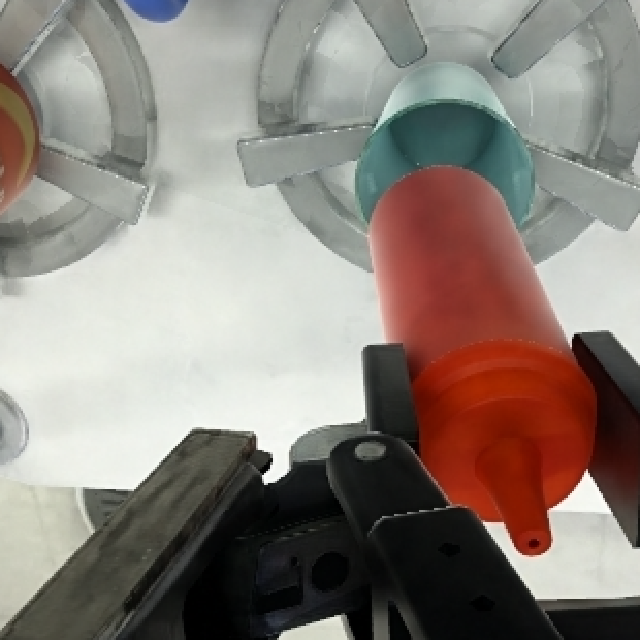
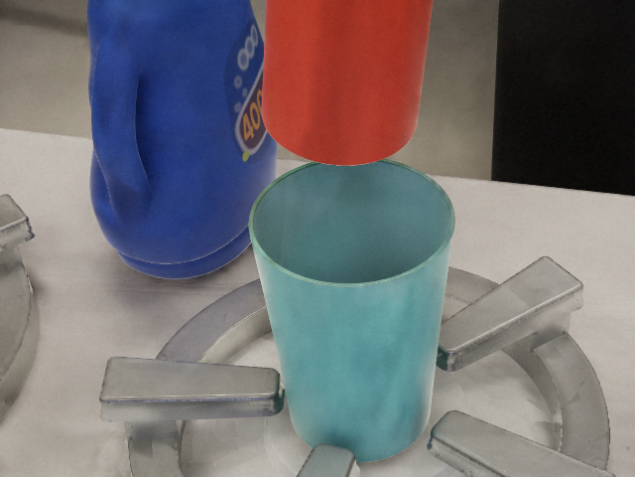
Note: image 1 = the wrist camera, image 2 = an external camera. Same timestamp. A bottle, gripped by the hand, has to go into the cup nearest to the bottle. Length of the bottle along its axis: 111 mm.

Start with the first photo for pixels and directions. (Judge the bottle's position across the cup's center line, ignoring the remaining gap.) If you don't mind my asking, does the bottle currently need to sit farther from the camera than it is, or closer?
closer
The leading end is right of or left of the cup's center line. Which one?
left
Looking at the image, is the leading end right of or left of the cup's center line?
left
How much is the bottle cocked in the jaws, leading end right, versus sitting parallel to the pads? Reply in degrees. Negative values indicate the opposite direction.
0
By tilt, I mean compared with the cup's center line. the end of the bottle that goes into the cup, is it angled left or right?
left
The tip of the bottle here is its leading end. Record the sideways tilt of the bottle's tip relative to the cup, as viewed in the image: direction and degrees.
Left, 6°
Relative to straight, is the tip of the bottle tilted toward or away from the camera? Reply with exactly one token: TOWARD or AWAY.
TOWARD
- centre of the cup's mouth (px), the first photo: (443, 187)
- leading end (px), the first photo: (438, 230)
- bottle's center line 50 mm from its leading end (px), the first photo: (468, 332)
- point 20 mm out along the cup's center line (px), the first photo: (444, 214)
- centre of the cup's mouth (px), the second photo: (351, 217)
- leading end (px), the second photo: (339, 118)
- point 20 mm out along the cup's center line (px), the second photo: (348, 149)
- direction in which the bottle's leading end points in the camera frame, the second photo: [-0.06, 0.73, 0.68]
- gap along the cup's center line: 29.0 mm
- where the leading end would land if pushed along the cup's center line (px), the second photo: (343, 218)
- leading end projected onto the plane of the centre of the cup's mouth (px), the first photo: (437, 190)
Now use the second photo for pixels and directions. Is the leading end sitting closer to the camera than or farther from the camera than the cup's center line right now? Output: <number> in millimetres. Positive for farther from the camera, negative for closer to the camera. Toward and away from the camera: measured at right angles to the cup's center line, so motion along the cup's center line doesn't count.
-0.4
